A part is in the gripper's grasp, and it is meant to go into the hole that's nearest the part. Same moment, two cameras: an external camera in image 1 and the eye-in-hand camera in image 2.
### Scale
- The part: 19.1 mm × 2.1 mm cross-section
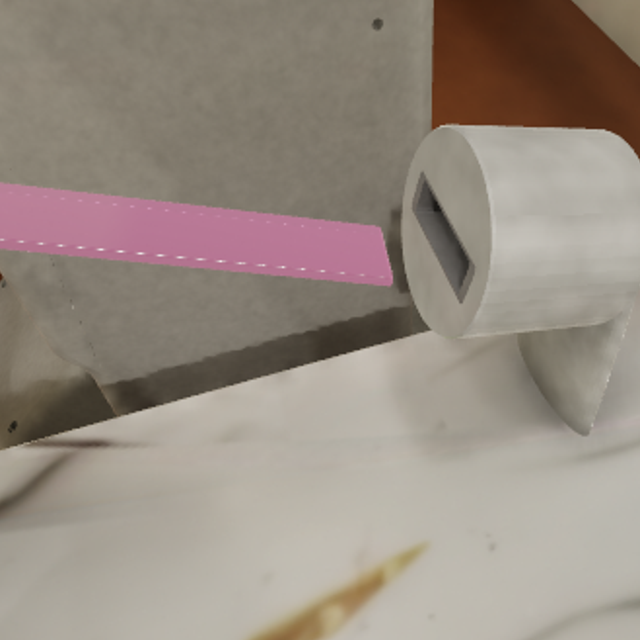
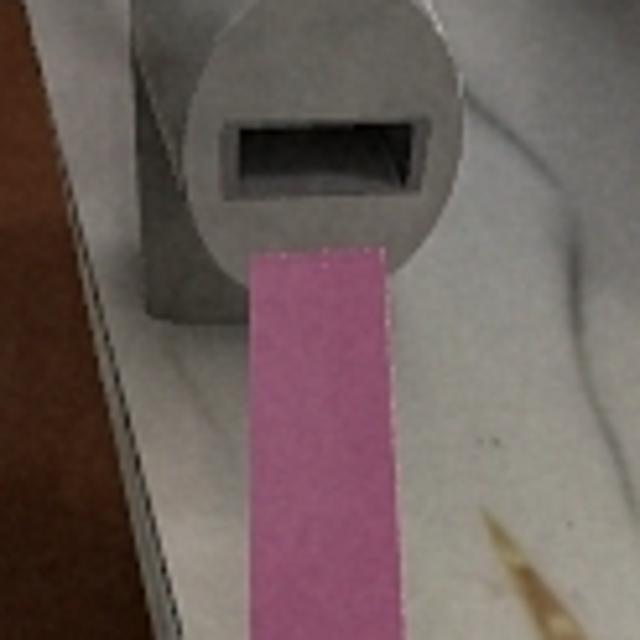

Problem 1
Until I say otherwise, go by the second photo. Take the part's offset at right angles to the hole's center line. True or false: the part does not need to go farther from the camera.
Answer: True

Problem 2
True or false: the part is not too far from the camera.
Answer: False

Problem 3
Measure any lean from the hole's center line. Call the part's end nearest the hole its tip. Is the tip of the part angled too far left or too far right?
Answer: Too far right

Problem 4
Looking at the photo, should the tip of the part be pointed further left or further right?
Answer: It should be pointed further left.

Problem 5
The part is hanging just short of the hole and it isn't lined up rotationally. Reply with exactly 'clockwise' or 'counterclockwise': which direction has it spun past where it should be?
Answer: counterclockwise

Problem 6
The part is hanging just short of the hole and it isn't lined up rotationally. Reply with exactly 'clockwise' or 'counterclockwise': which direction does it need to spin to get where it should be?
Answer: clockwise

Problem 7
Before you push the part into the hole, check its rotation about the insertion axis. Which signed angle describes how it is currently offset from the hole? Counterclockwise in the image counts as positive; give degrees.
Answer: +8°

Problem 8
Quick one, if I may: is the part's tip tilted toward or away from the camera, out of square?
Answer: Away

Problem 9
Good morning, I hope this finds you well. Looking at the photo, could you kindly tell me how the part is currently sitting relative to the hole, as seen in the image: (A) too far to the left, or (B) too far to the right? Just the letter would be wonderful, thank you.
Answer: A

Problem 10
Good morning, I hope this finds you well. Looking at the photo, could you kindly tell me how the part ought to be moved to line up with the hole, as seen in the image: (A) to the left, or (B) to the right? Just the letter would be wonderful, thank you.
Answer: B
